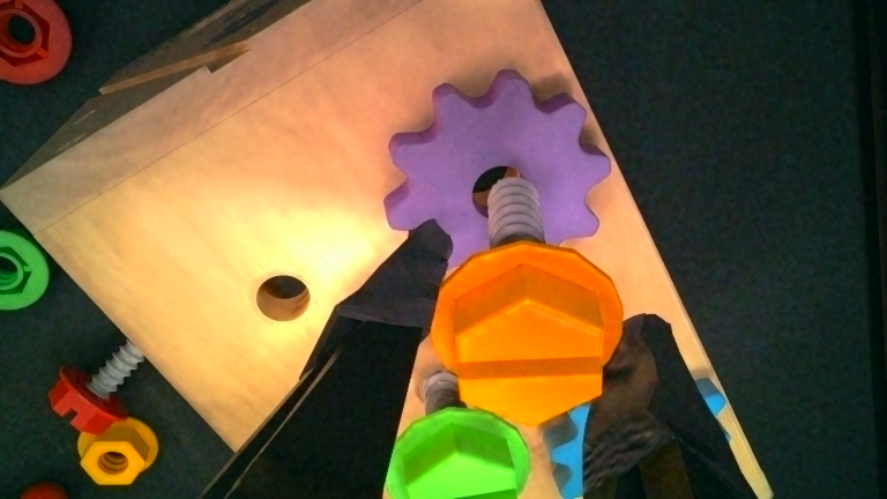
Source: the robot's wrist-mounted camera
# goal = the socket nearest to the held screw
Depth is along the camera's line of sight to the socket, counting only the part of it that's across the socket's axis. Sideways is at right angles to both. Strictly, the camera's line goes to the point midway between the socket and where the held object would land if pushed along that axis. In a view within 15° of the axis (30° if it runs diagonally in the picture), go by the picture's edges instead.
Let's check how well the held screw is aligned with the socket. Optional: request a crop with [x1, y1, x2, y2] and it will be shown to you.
[410, 130, 630, 350]
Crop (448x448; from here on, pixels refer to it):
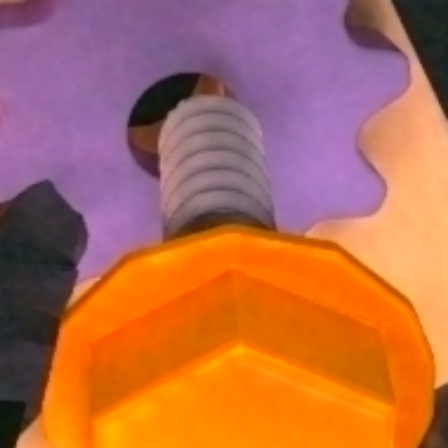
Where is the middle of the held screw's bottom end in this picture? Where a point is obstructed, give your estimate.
[210, 135]
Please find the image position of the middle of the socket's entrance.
[185, 128]
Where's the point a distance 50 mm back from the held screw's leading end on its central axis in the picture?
[238, 417]
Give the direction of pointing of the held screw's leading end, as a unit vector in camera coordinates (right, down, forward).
[0.03, -0.54, 0.84]
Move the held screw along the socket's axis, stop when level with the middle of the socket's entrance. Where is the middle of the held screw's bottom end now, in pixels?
[201, 120]
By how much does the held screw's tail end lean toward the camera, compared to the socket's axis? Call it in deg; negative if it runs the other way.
-0.2
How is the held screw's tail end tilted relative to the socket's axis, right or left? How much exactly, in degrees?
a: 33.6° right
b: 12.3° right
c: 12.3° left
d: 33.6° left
c
